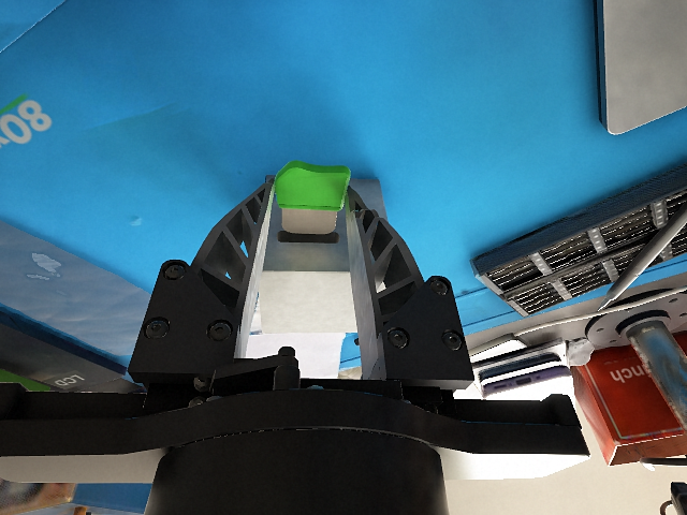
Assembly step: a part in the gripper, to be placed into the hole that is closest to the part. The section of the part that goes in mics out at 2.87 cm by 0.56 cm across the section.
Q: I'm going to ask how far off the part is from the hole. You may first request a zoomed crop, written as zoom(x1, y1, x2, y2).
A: zoom(200, 90, 380, 270)
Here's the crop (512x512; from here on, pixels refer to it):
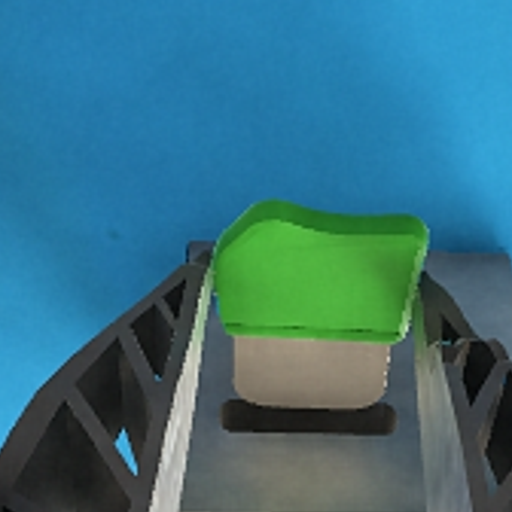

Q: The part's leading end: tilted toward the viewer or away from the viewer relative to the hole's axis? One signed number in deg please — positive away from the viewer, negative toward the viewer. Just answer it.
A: 13

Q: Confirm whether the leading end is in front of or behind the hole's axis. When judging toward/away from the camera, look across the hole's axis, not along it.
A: in front

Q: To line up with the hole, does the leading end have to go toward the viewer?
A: no

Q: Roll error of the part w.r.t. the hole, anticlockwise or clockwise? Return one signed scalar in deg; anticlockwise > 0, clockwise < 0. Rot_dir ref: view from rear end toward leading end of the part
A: -1

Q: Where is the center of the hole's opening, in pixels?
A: (308, 417)

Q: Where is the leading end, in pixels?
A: (308, 407)

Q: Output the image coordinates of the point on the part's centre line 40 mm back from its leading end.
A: (318, 252)

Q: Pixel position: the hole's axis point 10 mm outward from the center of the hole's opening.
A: (311, 375)

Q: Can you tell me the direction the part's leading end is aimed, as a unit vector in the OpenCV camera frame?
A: [-0.11, 0.49, 0.87]

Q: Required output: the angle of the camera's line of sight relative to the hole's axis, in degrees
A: 45 degrees

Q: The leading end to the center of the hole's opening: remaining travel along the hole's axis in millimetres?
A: 4.1 mm

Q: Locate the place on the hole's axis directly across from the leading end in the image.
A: (309, 400)

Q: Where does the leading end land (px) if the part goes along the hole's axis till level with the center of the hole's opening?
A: (307, 424)
